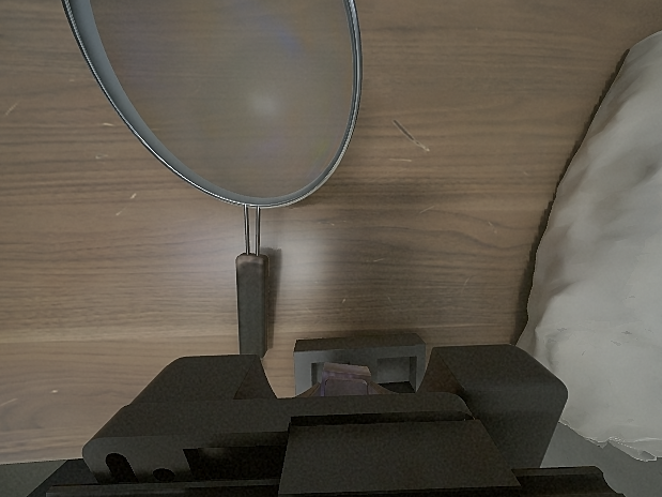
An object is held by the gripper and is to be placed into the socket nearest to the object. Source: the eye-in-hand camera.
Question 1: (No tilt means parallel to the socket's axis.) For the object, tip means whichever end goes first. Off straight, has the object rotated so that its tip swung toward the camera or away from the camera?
Away from the camera
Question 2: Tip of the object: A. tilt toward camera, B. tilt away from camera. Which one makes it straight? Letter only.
A
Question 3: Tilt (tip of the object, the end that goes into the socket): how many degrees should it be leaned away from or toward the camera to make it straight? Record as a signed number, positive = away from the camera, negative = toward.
-19°
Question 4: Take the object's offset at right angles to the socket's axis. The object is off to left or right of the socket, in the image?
Right
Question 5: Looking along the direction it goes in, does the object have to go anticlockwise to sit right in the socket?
Yes
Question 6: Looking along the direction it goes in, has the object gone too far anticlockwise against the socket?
No
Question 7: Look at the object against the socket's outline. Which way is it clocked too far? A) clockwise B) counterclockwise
A
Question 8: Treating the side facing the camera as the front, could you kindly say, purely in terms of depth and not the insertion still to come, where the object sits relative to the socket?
In front of it
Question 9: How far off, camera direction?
8.2 mm too close to the camera.
